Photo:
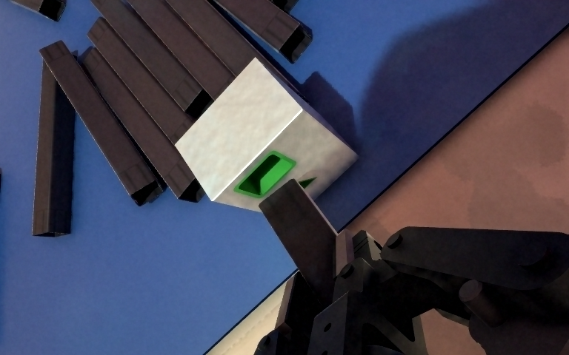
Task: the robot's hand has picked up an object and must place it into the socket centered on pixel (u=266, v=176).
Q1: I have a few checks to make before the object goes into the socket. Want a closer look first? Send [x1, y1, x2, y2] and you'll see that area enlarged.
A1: [180, 80, 380, 280]
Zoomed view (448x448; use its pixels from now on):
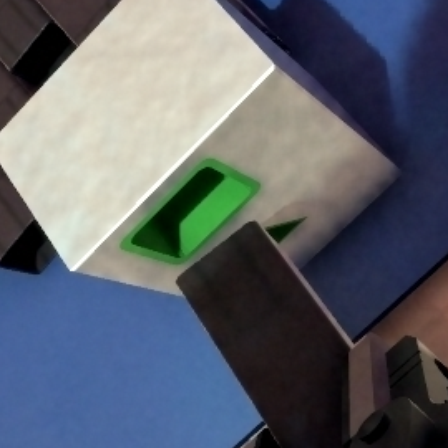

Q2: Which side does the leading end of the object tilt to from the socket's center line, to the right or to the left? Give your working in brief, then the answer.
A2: Leading end at (231, 266)
30 mm back along its center line: (307, 375)
If it were straight, that would be at (314, 375)
The difference has a component of 6.2 px to the left
At about 5.05 px/mm, that's 6.2 / 5.05 = 1.2 mm
Its tail end leans asin(1.2 / 30) = 2° that way, so its leading end points to the right
Final answer: Right

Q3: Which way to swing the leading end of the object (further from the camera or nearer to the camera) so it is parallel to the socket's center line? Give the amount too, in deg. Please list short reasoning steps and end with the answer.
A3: If it were straight, the object would be seen about 66° from end-on
It's seen about 61° from end-on
Its tail end leans 66 - 61 = 5° nearer to the camera, so its leading end points further from the camera
Final answer: Nearer, 5°

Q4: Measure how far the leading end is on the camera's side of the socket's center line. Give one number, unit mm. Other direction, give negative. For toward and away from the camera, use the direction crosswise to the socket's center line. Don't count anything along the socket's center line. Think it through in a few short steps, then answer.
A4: Leading end at (231, 266), socket at (193, 215)
Gap along the axis ≈ 8.8 mm
Pushed straight in, it lands at (209, 237)
Its miss has a component of 27.0 px further from the camera
Scale that way ≈ 2.13 px/mm
Offset = 27.0 / 2.13 = 12.7 mm
Final answer: -12.7

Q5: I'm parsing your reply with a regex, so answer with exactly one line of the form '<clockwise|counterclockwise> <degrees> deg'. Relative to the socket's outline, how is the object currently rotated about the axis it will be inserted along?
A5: clockwise 10 deg

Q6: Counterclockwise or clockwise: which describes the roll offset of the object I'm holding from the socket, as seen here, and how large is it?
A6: Clockwise, 10°.

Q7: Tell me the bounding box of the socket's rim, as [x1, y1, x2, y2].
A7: [126, 164, 254, 259]

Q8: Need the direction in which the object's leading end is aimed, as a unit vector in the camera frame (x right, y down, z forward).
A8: [-0.50, -0.69, 0.53]

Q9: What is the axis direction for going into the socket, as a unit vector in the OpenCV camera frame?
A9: [-0.56, -0.70, 0.44]

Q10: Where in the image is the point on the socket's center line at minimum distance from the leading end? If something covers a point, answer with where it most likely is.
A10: (216, 245)
